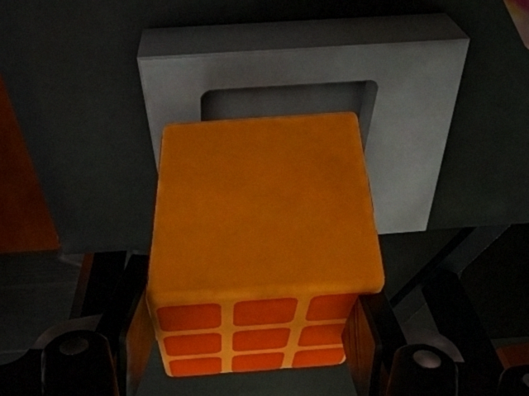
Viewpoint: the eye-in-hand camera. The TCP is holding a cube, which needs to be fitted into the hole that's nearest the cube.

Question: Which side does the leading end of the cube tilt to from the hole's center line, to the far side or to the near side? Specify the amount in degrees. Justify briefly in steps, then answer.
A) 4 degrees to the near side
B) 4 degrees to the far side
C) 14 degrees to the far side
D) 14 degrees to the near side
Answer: If it were straight, the cube would be seen about 37° from end-on
It's seen about 51° from end-on
Its tail end leans 51 - 37 = 14° to the far side, so its leading end points to the near side
Answer: D
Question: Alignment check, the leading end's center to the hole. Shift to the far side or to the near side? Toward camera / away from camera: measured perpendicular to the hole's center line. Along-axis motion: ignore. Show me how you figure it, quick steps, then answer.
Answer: Leading end at (256, 173), hole at (283, 157)
Gap along the axis ≈ 14.6 mm
Pushed straight in, it lands at (252, 148)
Its miss has a component of 14.1 px to the near side
Scale that way ≈ 2.34 px/mm
Offset = 14.1 / 2.34 = 6.0 mm
Answer: far side
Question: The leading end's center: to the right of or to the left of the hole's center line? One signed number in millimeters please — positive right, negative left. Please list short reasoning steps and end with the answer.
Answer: Leading end at (256, 173), hole at (283, 157)
Gap along the axis ≈ 14.6 mm
Pushed straight in, it lands at (252, 148)
Its miss has a component of 28.6 px left
Scale that way ≈ 2.84 px/mm
Offset = 28.6 / 2.84 = 10.1 mm
Answer: -10.1
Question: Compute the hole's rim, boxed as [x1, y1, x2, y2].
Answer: [187, 79, 377, 222]
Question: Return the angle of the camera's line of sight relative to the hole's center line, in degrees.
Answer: 36 degrees
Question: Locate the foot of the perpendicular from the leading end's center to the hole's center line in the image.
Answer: (288, 182)
